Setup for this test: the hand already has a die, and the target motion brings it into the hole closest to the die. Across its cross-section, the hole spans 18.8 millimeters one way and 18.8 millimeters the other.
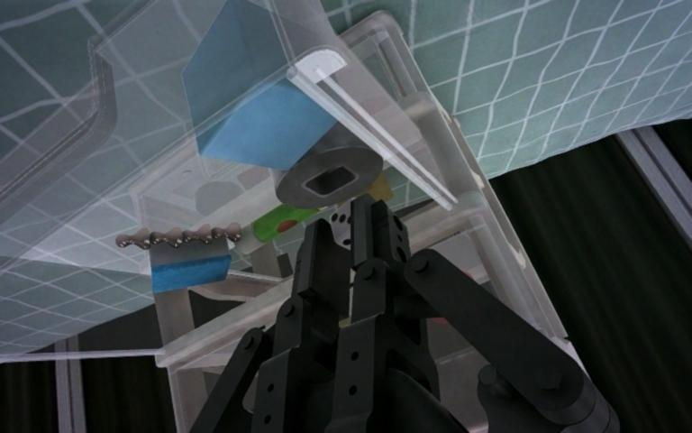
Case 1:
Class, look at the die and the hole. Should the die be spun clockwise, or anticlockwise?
clockwise
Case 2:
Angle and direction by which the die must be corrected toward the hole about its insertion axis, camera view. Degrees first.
13° clockwise
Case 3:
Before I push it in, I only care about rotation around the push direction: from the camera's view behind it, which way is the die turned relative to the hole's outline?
Counterclockwise
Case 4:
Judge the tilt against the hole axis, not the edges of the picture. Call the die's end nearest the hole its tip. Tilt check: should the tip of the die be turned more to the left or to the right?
left
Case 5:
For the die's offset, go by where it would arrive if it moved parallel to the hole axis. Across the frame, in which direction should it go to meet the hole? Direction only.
left
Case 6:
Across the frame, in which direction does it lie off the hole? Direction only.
right
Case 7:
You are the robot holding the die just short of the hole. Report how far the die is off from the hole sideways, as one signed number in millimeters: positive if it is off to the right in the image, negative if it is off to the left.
+4.0 mm
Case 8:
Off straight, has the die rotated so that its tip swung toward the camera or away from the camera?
Away from the camera
